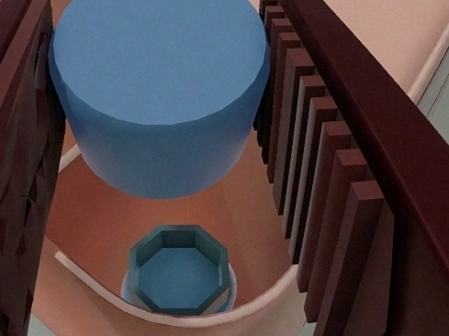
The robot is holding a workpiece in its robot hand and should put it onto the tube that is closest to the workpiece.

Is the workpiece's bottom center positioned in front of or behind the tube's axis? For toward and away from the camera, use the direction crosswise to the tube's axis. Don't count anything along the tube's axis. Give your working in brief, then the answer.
Bottom at (161, 127), tube at (178, 268)
Gap along the axis ≈ 33.9 mm
Pushed straight on, it lands at (167, 231)
Its miss has a component of 37.2 px away from the viewer
Scale that way ≈ 4.52 px/mm
Offset = 37.2 / 4.52 = 8.2 mm
Final answer: behind

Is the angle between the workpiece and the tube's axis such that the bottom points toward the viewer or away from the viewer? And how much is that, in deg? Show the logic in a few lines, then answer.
If it were straight, the workpiece would be seen about 38° from end-on
It's seen about 32° from end-on
Its back end leans 38 - 32 = 6° toward the viewer, so its bottom points away from the viewer
Final answer: away, 6°

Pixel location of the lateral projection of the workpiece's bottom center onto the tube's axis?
(175, 172)
